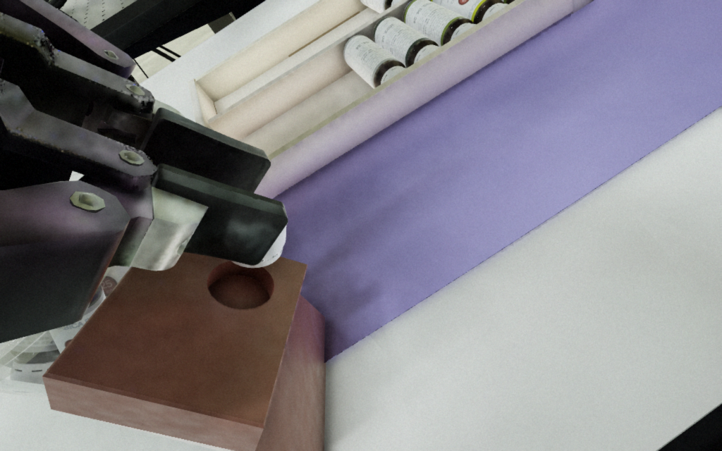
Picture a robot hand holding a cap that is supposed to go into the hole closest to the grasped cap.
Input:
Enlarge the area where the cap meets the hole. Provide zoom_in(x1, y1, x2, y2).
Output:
zoom_in(170, 220, 330, 380)
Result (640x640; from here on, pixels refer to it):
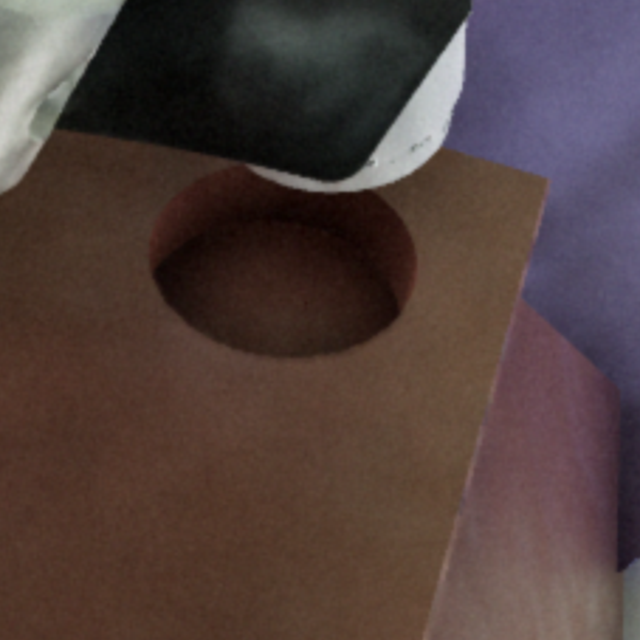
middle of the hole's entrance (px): [287, 254]
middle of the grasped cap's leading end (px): [334, 108]
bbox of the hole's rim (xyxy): [149, 162, 417, 357]
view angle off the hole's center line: 42.3 deg
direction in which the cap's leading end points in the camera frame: [-0.20, 0.75, 0.63]
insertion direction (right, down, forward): [-0.32, 0.76, 0.57]
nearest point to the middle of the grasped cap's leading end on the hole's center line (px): [303, 177]
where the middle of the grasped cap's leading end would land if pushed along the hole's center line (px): [317, 184]
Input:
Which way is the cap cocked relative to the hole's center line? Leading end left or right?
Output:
right
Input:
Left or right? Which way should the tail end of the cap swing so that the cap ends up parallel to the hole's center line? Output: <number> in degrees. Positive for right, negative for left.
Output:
7.2
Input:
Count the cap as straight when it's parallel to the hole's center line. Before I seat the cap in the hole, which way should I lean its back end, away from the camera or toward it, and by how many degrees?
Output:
Away from the camera, by 2.5 degrees.
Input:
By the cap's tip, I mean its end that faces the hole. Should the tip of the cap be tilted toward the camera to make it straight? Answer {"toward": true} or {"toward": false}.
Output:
{"toward": true}
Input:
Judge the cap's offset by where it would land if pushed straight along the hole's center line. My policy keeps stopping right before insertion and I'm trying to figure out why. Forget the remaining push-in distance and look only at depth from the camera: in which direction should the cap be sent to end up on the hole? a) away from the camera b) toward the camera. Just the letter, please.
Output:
b
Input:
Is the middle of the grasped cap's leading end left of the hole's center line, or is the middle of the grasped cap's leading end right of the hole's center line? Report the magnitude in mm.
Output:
1 mm right
